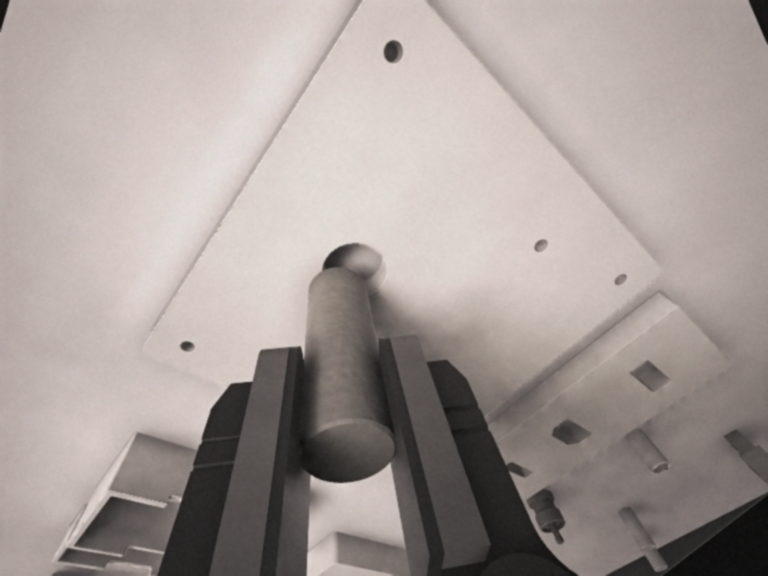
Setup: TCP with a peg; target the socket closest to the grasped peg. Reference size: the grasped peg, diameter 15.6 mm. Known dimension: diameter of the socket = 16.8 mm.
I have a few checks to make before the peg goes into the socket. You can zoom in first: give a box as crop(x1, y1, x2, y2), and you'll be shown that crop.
crop(220, 160, 510, 450)
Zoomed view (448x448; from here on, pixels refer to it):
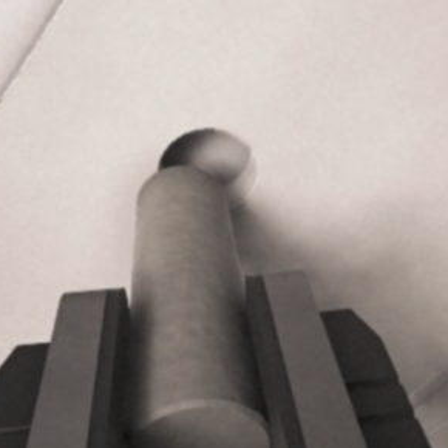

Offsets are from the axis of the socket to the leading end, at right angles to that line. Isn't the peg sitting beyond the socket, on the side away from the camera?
Yes

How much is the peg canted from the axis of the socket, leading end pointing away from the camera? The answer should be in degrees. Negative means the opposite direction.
1.1

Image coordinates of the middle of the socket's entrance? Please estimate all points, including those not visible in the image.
(208, 174)

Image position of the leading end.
(181, 203)

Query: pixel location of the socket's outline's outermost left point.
(158, 178)

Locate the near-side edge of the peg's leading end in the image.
(178, 164)

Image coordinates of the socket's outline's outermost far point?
(210, 215)

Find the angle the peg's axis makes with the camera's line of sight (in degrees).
31.4

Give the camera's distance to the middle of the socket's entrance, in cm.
9.8 cm

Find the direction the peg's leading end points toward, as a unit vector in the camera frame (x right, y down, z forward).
[-0.14, -0.51, 0.85]

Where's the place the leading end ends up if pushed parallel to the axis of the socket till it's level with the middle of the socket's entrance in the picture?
(181, 202)

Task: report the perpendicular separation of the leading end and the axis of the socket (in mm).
7.2
